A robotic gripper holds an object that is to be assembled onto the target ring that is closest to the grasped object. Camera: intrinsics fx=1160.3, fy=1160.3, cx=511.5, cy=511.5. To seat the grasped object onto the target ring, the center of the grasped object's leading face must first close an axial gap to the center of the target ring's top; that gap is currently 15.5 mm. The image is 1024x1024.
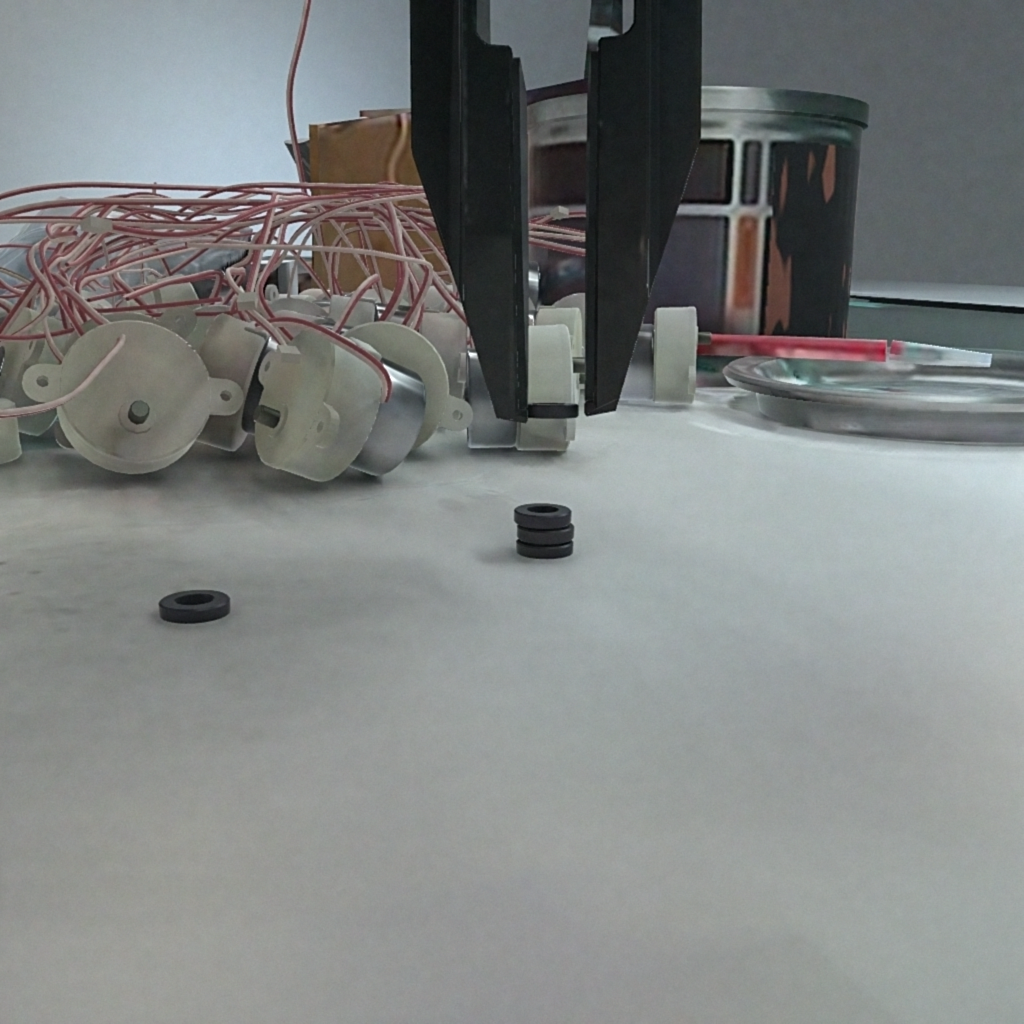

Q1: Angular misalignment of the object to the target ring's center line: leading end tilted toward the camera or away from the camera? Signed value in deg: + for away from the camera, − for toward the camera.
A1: -5.3

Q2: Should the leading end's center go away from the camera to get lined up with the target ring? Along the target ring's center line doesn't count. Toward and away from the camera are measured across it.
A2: Yes

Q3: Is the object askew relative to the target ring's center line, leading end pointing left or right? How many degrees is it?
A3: Right, 0.3 degrees
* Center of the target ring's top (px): [542, 509]
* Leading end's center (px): [548, 417]
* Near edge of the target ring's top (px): [542, 515]
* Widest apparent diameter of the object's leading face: 60 px
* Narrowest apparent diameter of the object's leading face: 3 px
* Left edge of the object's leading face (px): [518, 416]
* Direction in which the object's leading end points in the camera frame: [-0.01, 0.99, 0.13]
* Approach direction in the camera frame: [-0.01, 0.97, 0.23]
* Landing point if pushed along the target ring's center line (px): [547, 512]
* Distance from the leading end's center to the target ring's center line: 2.5 mm
